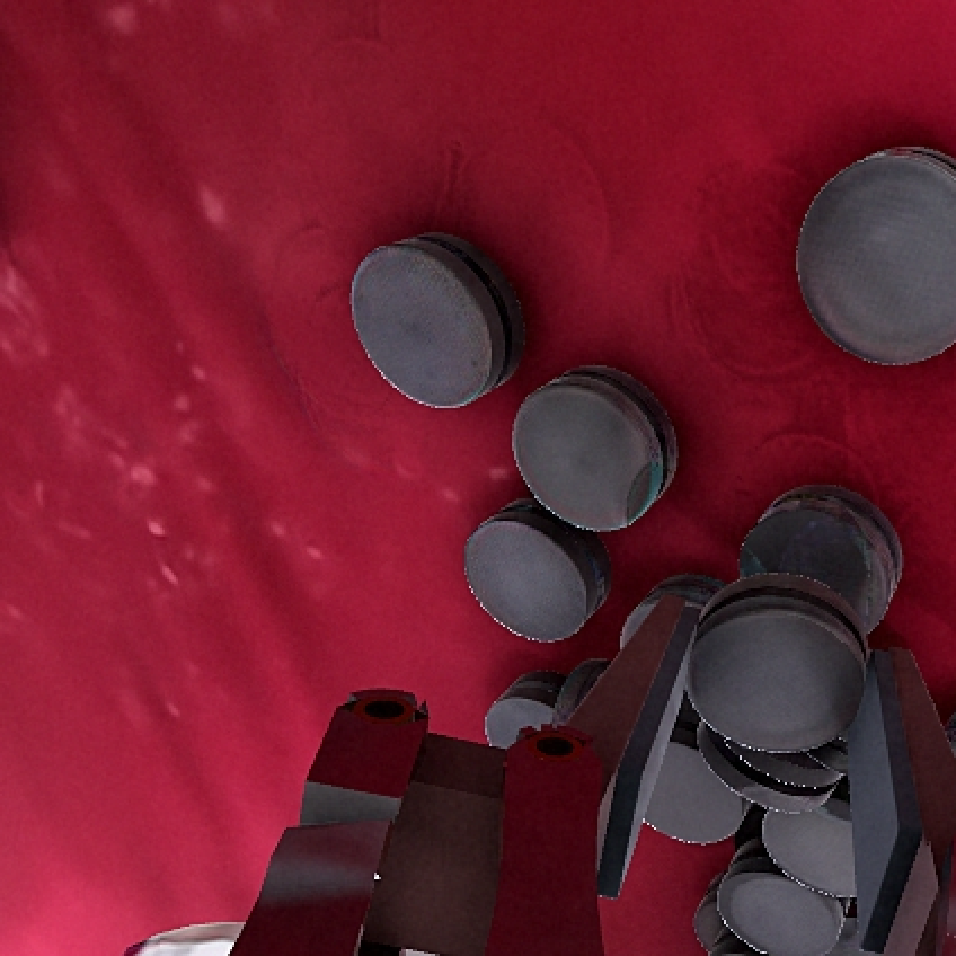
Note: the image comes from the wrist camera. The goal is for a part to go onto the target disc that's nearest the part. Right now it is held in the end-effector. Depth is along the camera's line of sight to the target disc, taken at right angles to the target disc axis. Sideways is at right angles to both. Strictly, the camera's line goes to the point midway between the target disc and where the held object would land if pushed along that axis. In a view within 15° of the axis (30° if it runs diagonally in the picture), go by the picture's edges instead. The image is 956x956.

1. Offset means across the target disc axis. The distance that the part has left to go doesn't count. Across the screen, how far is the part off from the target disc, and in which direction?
1 mm to the right
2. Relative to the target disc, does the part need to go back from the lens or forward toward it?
Forward toward the lens, 2 mm.
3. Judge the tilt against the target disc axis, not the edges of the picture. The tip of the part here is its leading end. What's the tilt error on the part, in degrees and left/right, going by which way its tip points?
12.1° left
